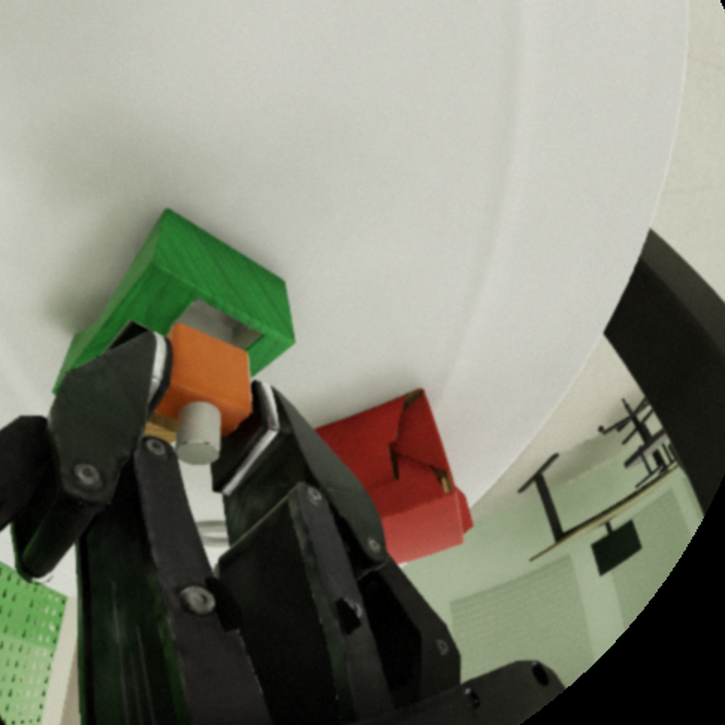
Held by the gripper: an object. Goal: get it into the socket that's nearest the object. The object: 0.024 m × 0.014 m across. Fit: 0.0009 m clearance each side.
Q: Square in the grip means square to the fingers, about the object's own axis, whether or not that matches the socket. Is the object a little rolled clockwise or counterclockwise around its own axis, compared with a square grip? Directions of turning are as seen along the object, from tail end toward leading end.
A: Counterclockwise
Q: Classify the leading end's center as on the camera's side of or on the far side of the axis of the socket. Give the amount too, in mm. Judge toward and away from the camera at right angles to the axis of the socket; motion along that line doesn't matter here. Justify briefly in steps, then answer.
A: Leading end at (203, 350), socket at (216, 332)
Gap along the axis ≈ 15.2 mm
Pushed straight in, it lands at (205, 314)
Its miss has a component of 17.7 px towards the camera
Scale that way ≈ 2.24 px/mm
Offset = 17.7 / 2.24 = 7.9 mm
So: Camera's side, 7.9 mm
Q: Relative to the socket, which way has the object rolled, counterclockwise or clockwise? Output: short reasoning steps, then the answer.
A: Across its leading end, its midline runs from (167, 334) to (237, 364)
Matched to the socket, that would run from (169, 331) to (235, 367)
So it's rolled about 7° counterclockwise
So: Counterclockwise
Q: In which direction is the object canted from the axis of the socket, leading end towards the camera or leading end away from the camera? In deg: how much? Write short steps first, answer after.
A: If it were straight, the object would be seen about 48° from end-on
It's seen about 41° from end-on
Its tail end leans 48 - 41 = 7° towards the camera, so its leading end points away from the camera
So: Away, 7°
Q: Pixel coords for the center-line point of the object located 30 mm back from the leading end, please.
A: (198, 433)
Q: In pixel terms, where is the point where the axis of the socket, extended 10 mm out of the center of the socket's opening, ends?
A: (215, 355)
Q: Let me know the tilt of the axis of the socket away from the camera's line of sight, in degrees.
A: 45°
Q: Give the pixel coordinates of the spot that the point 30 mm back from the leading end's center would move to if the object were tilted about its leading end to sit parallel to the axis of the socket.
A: (196, 441)
